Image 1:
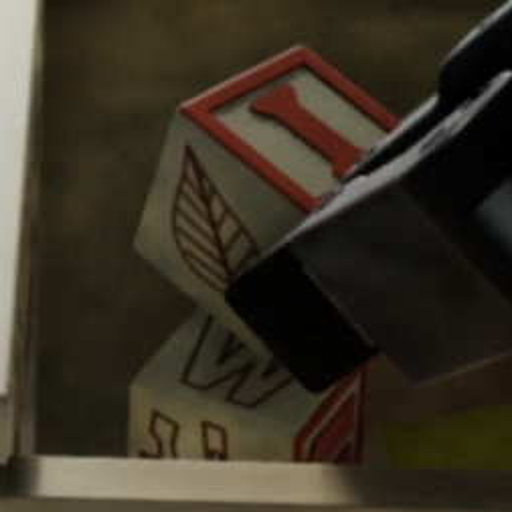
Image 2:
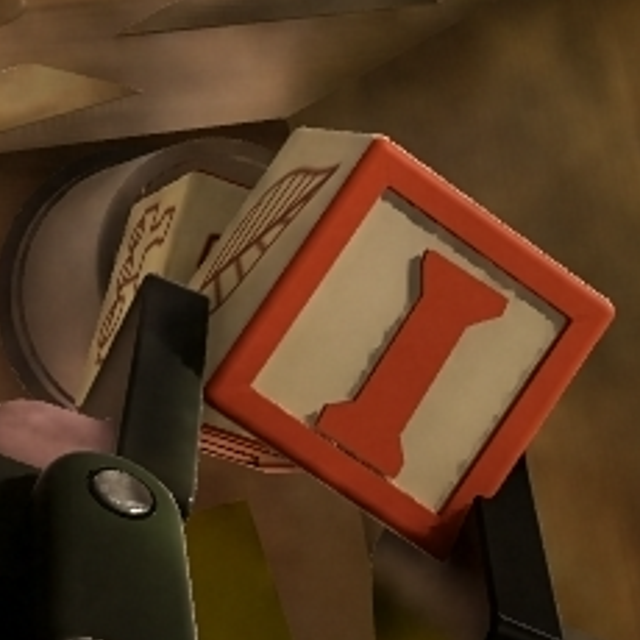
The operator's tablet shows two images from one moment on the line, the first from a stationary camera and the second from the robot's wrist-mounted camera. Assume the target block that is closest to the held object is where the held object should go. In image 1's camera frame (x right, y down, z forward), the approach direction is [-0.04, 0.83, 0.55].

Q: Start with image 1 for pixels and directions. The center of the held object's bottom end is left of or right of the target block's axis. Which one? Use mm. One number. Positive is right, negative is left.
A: 0
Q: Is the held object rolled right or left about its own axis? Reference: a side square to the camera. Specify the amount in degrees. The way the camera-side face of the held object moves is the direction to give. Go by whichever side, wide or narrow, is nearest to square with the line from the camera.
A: 30 deg left
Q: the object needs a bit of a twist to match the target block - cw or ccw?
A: ccw
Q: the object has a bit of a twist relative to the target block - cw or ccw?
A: cw
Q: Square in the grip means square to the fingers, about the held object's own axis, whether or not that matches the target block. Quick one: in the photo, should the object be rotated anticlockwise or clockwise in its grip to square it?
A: It should be rotated anticlockwise in its grip.
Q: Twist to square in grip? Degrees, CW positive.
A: -12°
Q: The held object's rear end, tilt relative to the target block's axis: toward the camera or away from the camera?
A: Toward
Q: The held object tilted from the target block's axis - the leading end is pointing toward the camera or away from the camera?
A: Away
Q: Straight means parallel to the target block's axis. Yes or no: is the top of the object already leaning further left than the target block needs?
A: no
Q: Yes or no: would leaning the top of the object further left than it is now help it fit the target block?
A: yes
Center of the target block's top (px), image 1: (252, 360)
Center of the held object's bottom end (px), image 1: (259, 270)
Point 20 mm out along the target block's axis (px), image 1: (259, 258)
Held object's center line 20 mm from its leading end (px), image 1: (292, 177)
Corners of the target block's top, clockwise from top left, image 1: (209, 286), (376, 340), (298, 438), (126, 380)
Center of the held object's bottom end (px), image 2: (327, 310)
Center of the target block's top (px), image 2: (274, 320)
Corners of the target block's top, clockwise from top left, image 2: (195, 164), (414, 242), (354, 476), (125, 404)
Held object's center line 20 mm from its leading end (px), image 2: (381, 337)
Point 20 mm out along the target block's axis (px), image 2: (336, 306)
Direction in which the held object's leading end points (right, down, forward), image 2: [-0.18, -0.08, 0.98]
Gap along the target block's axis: 18 mm
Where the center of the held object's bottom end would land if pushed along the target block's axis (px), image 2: (273, 322)
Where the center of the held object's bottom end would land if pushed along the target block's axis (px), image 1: (253, 361)
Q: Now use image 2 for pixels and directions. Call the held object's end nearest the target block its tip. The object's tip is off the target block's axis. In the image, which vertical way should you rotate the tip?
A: Down
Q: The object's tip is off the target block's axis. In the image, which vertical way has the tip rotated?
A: Up
